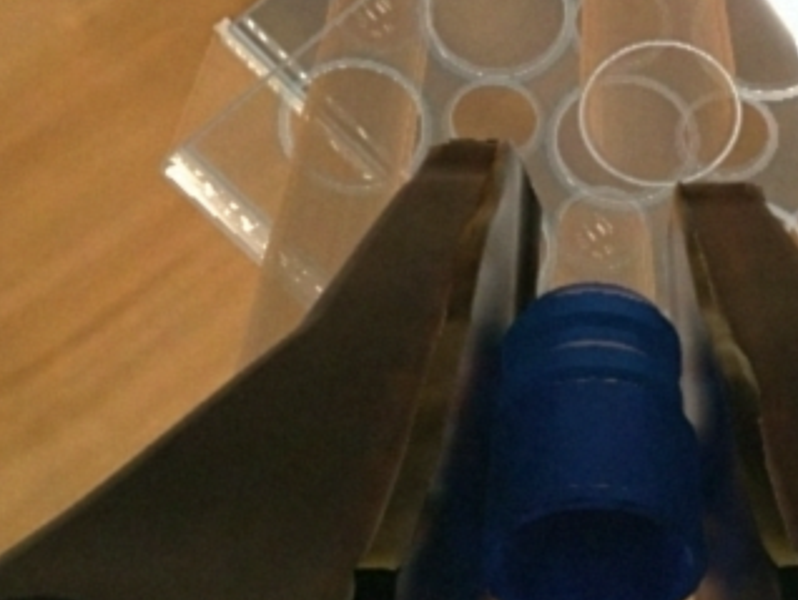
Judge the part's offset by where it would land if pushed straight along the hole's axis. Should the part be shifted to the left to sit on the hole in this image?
No
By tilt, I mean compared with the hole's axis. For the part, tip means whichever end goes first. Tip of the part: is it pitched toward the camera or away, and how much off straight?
Toward, 17°
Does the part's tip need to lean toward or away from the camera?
It needs to lean away from the camera.
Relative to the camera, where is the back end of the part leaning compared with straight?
Away from the camera
